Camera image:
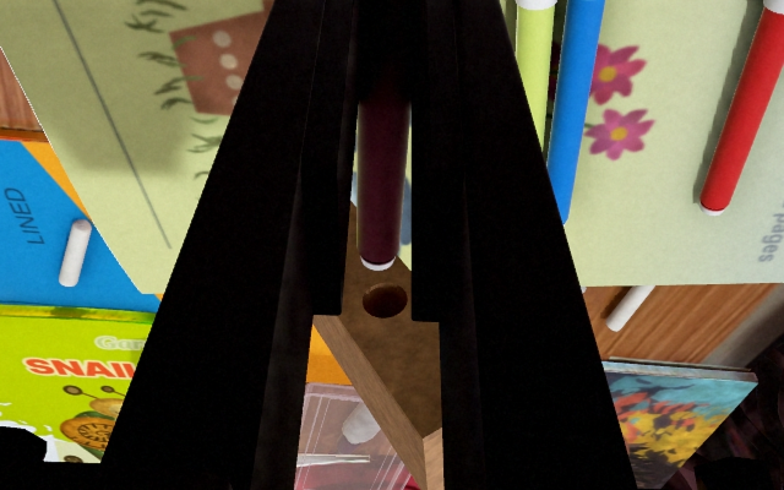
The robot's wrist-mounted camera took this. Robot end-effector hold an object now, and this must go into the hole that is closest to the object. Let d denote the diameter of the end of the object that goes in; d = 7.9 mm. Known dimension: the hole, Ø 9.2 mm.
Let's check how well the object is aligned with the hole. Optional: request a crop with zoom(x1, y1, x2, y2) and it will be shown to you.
zoom(260, 130, 480, 350)
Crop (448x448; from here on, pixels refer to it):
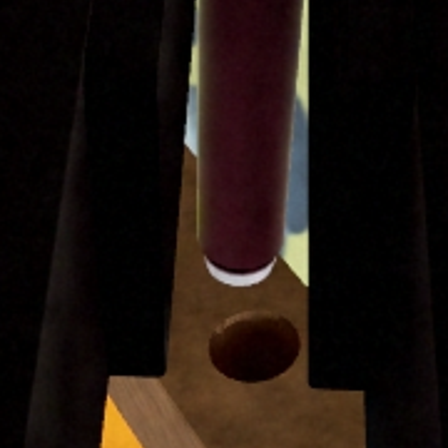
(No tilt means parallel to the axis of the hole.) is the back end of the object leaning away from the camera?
no
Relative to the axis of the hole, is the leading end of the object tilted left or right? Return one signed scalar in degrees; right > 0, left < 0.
-6
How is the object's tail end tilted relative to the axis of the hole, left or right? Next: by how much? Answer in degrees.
6° right
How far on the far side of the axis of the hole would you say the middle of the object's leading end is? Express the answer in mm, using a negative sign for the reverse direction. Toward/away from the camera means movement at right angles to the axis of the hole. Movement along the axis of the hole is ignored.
-0.1
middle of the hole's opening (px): (254, 345)
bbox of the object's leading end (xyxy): [205, 241, 273, 295]
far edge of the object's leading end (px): (236, 241)
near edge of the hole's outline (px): (259, 382)
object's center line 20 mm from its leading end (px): (245, 120)
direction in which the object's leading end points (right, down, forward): [-0.04, 0.63, 0.78]
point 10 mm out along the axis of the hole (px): (245, 279)
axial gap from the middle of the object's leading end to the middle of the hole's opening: 11.8 mm
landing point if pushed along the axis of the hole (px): (250, 346)
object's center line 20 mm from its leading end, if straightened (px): (217, 106)
